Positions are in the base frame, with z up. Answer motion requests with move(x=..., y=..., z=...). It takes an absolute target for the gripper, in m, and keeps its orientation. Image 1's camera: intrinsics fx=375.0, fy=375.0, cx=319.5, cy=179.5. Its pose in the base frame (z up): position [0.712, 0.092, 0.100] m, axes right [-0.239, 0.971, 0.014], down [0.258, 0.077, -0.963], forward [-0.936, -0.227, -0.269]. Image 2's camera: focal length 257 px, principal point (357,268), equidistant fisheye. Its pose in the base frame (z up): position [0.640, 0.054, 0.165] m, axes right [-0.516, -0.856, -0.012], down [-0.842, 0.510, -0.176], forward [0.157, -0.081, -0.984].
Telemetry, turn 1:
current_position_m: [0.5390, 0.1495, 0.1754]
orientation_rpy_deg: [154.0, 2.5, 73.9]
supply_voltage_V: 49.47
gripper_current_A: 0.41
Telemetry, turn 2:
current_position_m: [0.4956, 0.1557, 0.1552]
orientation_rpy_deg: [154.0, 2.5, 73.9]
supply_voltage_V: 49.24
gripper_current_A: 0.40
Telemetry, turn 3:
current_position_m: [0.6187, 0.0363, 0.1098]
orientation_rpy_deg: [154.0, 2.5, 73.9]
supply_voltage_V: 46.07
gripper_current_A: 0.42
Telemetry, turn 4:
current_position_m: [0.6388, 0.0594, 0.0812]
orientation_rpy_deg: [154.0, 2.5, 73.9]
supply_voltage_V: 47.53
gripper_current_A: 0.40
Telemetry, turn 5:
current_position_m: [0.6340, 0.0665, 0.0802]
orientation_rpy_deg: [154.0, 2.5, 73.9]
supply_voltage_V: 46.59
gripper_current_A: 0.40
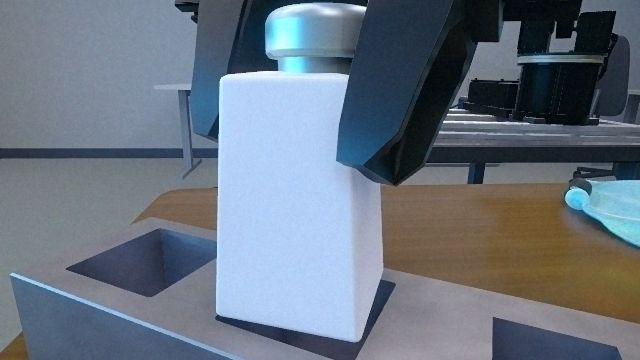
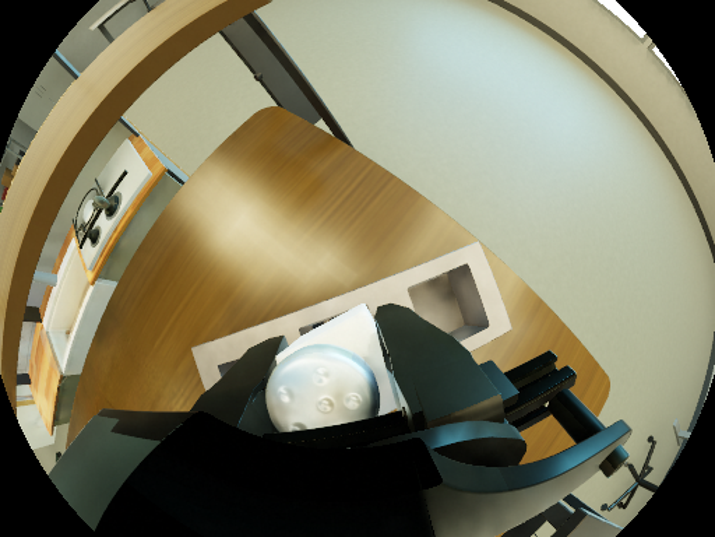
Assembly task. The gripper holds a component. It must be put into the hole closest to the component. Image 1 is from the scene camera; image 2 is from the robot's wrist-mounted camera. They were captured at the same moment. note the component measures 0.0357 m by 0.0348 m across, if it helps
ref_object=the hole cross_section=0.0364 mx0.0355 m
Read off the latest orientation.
[154.0, 2.5, 73.9]
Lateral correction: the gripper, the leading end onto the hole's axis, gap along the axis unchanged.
move(x=0.6356, y=0.0680, z=0.0802)
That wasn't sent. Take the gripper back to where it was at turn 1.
move(x=0.5390, y=0.1495, z=0.1754)
